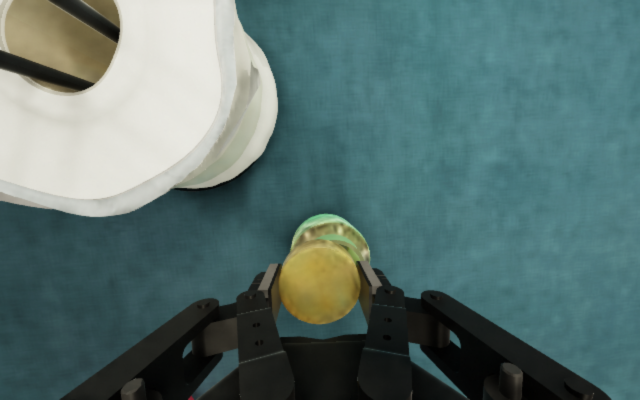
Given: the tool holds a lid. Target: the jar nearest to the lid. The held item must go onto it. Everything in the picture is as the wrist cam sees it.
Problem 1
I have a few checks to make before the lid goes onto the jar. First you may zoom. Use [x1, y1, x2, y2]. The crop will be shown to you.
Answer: [250, 190, 420, 360]
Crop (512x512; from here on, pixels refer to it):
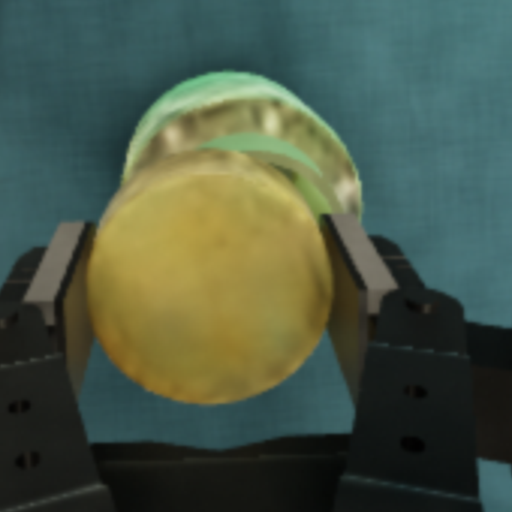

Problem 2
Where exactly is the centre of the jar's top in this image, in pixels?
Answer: (251, 246)

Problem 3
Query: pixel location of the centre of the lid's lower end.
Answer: (208, 257)

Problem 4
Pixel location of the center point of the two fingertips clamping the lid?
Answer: (208, 271)

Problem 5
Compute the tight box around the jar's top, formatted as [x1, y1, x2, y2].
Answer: [152, 150, 349, 338]

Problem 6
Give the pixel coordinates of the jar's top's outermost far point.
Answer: (273, 335)

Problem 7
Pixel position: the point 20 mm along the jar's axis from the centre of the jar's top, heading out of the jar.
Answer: (266, 292)

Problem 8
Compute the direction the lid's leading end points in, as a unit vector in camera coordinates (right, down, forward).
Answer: [-0.02, -0.15, 0.99]

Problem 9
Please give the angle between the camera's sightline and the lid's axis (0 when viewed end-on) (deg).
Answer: 26°

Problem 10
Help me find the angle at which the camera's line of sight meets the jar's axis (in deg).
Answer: 25°

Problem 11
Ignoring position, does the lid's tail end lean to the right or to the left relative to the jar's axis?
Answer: Left

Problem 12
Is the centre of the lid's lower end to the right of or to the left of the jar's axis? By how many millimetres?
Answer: Left, 9 mm

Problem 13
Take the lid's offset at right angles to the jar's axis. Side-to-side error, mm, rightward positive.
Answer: -9 mm
